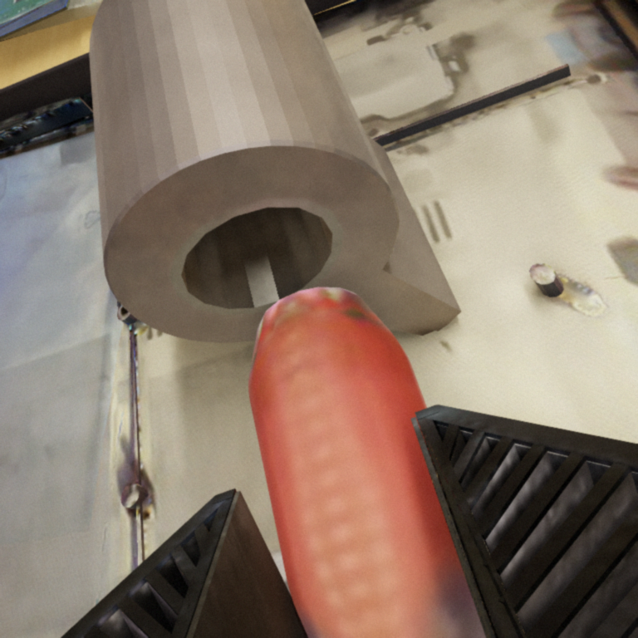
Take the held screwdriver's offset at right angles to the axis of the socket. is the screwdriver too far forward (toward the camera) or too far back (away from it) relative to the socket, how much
too far forward, 1 mm

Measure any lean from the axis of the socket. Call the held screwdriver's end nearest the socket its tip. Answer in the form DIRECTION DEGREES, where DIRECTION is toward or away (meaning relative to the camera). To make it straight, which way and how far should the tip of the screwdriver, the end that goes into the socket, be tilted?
away 4

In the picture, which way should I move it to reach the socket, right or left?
left
